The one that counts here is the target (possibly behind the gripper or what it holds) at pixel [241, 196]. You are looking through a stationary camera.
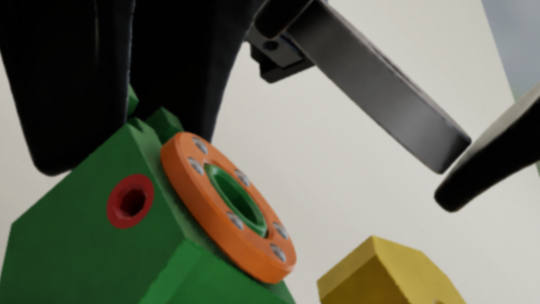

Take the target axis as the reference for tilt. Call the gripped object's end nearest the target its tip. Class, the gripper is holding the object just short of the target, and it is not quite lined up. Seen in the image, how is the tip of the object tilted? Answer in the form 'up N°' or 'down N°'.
down 7°
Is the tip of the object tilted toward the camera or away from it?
toward
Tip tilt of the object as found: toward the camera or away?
As found, the tip is tilted 8° toward the camera.
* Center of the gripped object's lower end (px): [362, 103]
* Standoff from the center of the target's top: 34.7 mm
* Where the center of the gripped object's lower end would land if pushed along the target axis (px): [245, 203]
